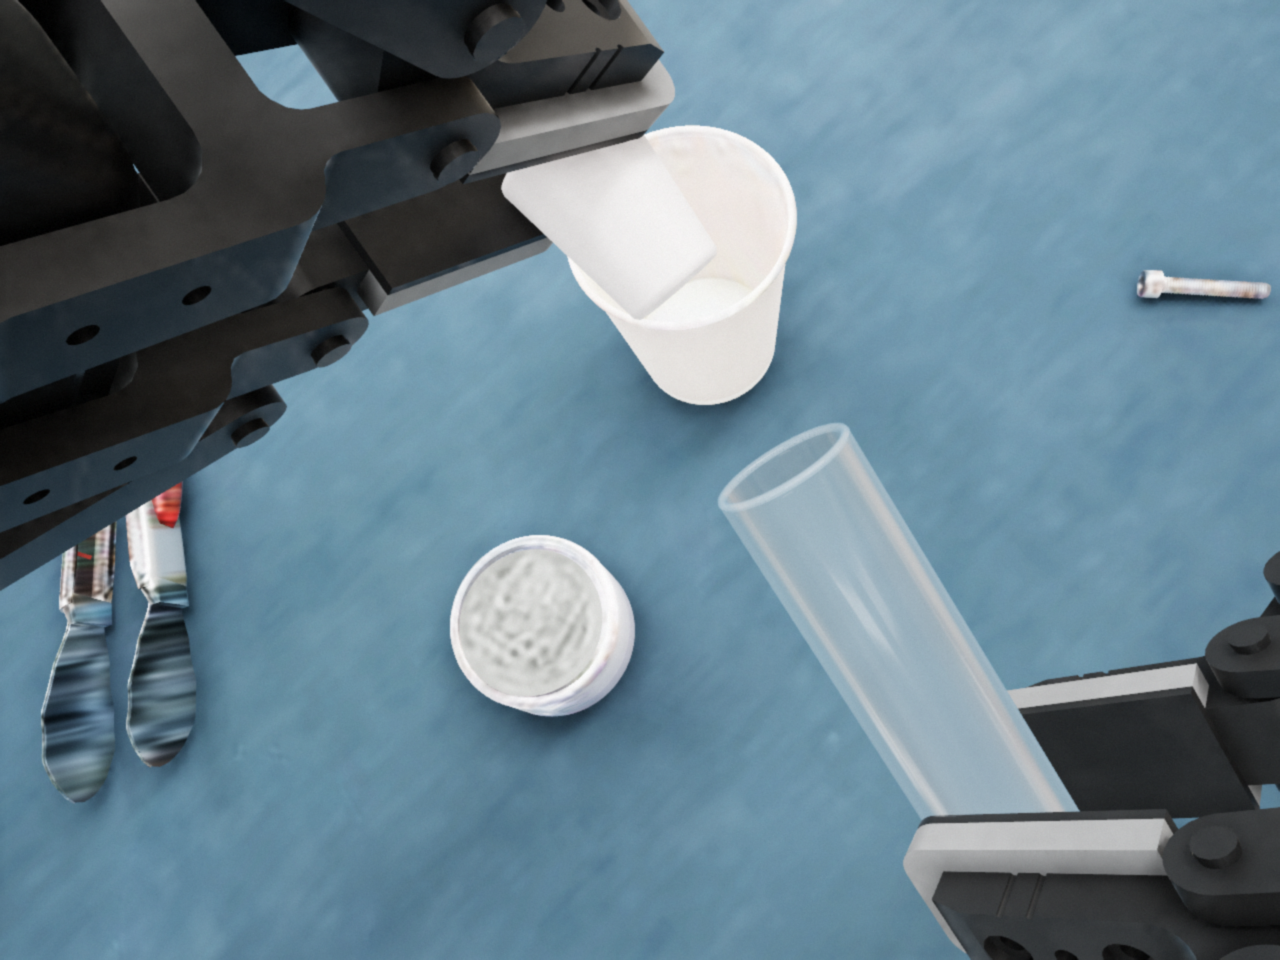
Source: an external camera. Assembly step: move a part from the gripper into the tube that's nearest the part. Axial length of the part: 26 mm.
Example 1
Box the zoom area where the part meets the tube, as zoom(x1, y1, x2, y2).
zoom(380, 40, 1030, 690)
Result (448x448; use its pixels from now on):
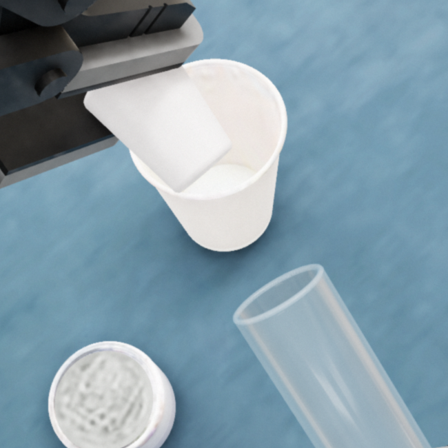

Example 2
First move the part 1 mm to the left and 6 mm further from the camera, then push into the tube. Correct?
No. That move goes the wrong way. Swing the part's tail end 8° to the right and 6° nearer to the camera, pivoting on its leading end. Move the part 1 mm to the left and 6 mm nearer to the camera. Then push it straight in.
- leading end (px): [205, 170]
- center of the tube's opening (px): [275, 291]
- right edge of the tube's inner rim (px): [315, 267]
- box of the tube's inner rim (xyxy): [236, 265, 316, 317]
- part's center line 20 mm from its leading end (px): [141, 93]
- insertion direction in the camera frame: [0.54, 0.82, 0.19]
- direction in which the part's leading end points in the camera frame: [0.65, 0.76, 0.07]
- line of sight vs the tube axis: 76°
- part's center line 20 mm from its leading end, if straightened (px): [151, 84]
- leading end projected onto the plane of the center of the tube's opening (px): [276, 283]
